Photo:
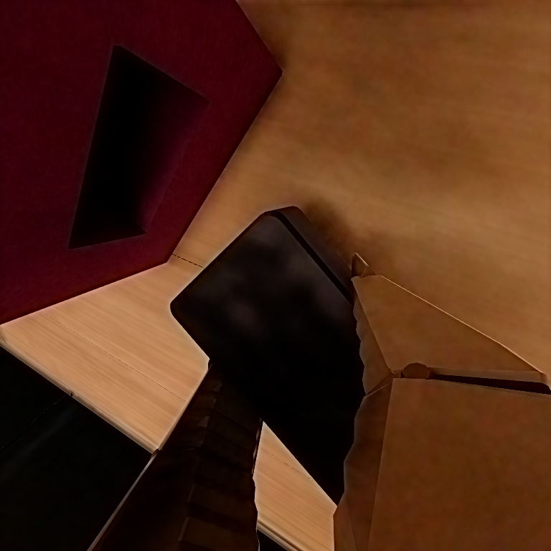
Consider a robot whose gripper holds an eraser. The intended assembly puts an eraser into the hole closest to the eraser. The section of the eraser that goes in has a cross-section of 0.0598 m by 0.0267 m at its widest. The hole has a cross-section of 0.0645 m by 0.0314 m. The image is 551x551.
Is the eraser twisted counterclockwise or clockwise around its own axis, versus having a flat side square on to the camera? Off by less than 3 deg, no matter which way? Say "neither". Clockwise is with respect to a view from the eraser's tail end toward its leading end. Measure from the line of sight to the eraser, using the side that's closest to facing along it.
counterclockwise
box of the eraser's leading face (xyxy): [165, 201, 291, 306]
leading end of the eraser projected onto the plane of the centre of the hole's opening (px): [154, 177]
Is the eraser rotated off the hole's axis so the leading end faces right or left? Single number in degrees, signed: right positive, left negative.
3
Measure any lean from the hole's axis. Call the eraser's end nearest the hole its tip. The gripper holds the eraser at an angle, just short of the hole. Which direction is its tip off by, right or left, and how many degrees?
Right, 3 degrees
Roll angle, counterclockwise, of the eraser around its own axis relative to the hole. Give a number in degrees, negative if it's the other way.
-1
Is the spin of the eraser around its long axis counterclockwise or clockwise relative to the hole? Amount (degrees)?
clockwise, 1 deg
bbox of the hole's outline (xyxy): [67, 42, 210, 249]
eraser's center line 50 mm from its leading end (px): [310, 353]
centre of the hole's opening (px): [136, 177]
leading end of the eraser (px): [227, 255]
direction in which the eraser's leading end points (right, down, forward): [-0.63, -0.77, -0.09]
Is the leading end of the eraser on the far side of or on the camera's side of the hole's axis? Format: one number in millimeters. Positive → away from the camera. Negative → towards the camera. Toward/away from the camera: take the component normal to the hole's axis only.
5
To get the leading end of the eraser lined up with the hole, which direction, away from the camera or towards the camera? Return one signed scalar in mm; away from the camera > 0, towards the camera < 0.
-5
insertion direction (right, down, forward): [-0.69, -0.73, -0.02]
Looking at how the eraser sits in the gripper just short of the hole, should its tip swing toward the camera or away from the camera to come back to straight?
Its tip should swing 4° away from the camera.
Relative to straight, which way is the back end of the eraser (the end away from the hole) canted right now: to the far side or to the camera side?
Far side
